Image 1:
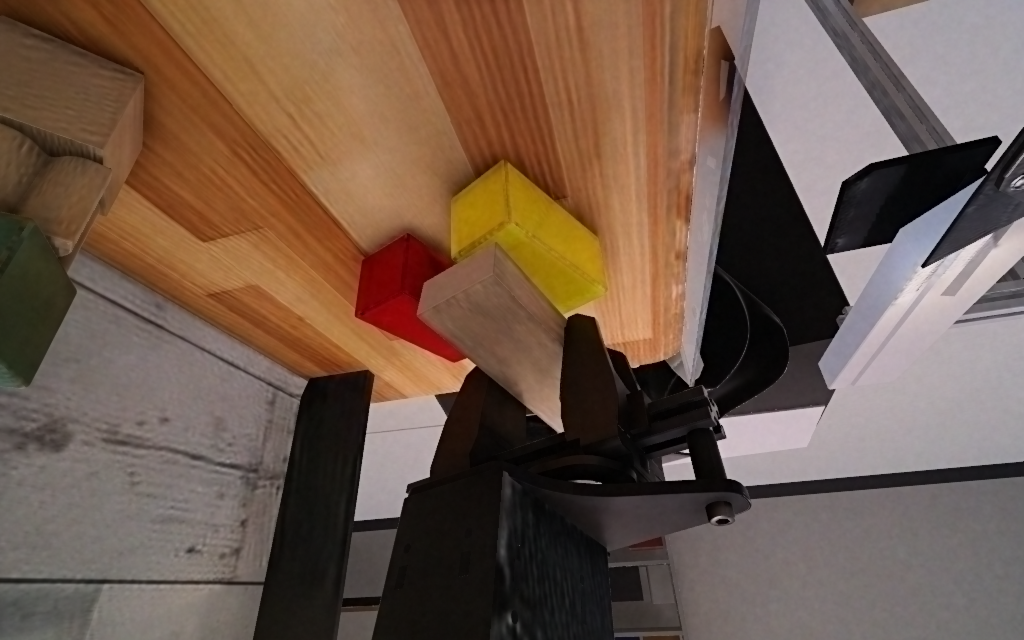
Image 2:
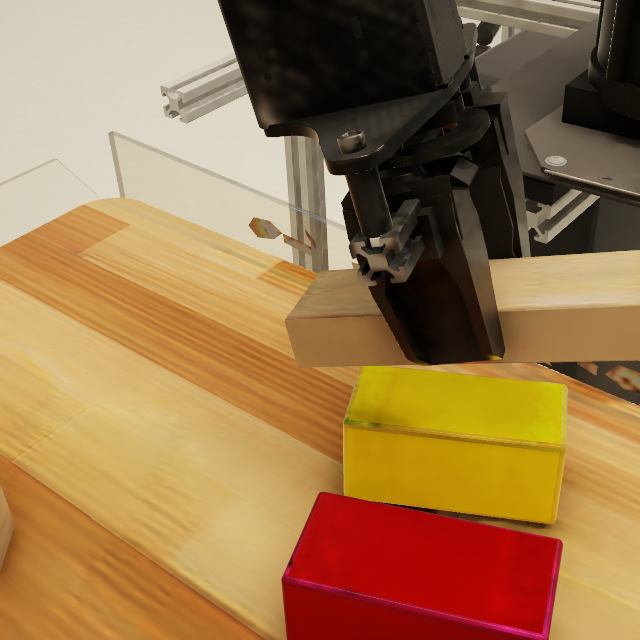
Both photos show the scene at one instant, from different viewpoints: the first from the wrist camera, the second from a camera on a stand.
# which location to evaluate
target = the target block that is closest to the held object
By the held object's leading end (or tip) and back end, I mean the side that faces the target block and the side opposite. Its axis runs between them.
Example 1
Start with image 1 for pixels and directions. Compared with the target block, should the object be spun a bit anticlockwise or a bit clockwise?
anticlockwise
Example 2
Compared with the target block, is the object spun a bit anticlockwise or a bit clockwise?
clockwise
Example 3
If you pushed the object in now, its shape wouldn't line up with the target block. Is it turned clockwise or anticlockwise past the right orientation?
It's turned clockwise past it.
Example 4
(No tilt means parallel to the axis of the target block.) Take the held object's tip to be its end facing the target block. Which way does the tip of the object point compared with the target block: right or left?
Right
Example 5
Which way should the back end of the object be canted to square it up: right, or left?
It should be canted right.
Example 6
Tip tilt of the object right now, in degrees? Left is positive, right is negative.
-2.5°
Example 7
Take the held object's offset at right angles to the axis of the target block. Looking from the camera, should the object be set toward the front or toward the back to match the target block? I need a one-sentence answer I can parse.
It should be set toward the front.
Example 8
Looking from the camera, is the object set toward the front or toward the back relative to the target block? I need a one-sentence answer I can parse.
It is set toward the back.
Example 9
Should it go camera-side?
Yes.
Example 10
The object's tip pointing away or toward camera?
away
